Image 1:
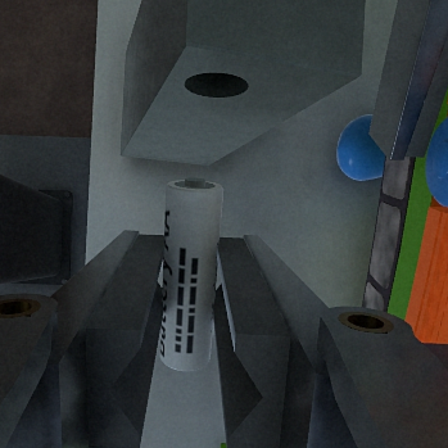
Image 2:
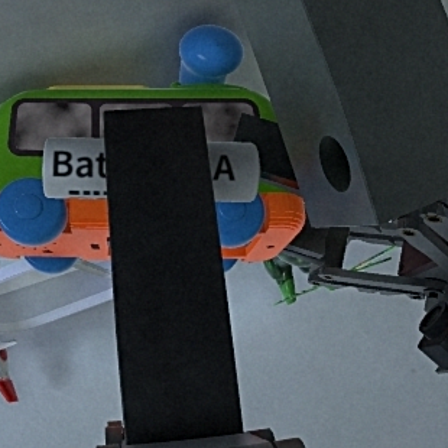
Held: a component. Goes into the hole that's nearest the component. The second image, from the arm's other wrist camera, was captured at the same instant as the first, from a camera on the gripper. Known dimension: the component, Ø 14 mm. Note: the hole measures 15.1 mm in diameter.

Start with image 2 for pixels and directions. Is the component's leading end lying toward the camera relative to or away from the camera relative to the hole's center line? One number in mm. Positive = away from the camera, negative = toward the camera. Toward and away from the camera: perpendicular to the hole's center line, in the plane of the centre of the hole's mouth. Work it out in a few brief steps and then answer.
Image 2: leading end at (258, 172), hole at (334, 164)
Image 1: leading end at (195, 179), hole at (216, 85)
Let g be the gap along the axis, d the offset away from image 2's camera, and s the offset downward in image 2
s ≈ -3.9 mm
In image 2 it looks 17.8 mm out along the axis: 0.89 g + 0.46 d + 0.01 s = 17.8
In image 1 it looks -3.9 mm across the axis (right is positive): 0.96 d + 0.29 s = -3.9
Solving: g = 21.5 mm, d = -2.9 mm
Answer: -2.9
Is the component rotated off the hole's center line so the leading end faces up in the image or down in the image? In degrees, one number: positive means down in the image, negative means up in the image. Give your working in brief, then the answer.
Leading end at (258, 172)
50 mm back along its center line: (46, 167)
If it were straight, that would be at (54, 238)
The difference has a component of 71.9 px up in the image
At about 4.39 px/mm, that's 71.9 / 4.39 = 16.4 mm
Its tail end leans asin(16.4 / 50) = 19° that way, so its leading end points down in the image
Answer: 19
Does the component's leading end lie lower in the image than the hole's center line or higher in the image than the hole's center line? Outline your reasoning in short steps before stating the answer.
Leading end at (258, 172), hole at (334, 164)
Gap along the axis ≈ 21.7 mm
Pushed straight in, it lands at (334, 147)
Its miss has a component of 15.5 px up in the image
Scale that way ≈ 3.94 px/mm
Offset = 15.5 / 3.94 = 3.9 mm
Answer: Higher
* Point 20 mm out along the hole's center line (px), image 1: (211, 170)
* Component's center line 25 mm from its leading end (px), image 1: (189, 275)
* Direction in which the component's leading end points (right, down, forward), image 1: [0.05, -0.94, -0.34]
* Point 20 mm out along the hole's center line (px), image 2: (265, 187)
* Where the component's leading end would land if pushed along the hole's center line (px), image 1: (199, 90)
